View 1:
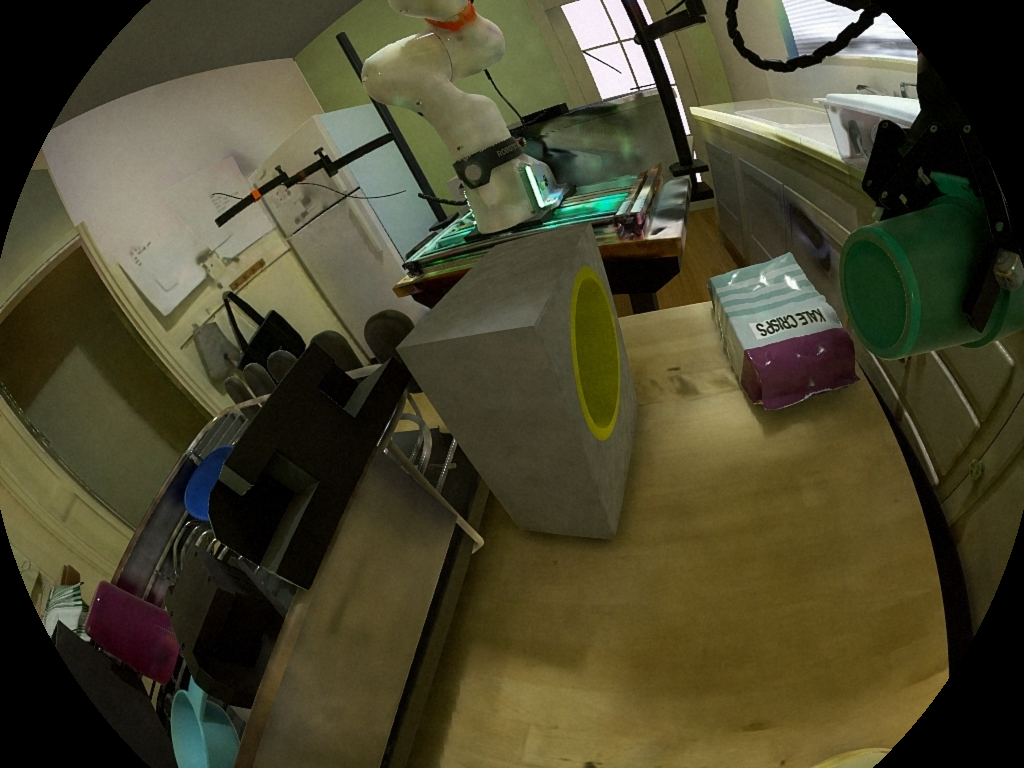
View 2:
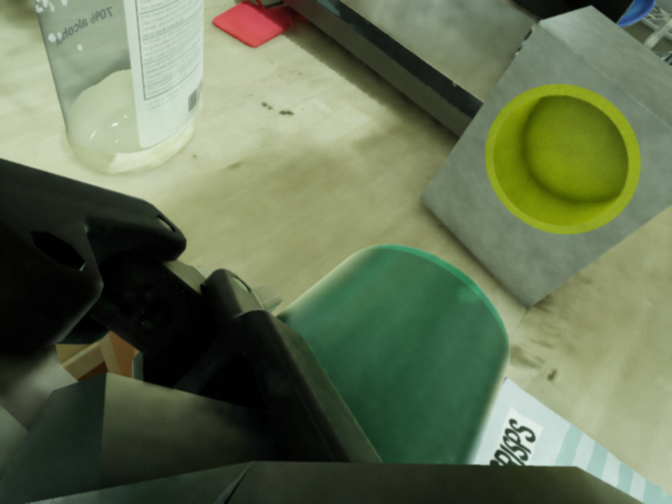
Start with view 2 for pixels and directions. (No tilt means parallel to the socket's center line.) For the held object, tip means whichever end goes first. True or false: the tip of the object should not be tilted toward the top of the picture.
True
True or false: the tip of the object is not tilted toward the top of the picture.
False
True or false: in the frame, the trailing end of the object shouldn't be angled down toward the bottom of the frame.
True
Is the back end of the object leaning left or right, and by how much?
Right, 12°
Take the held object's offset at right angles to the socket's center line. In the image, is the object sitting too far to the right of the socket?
Yes
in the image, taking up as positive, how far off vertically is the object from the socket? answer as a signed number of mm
-2 mm
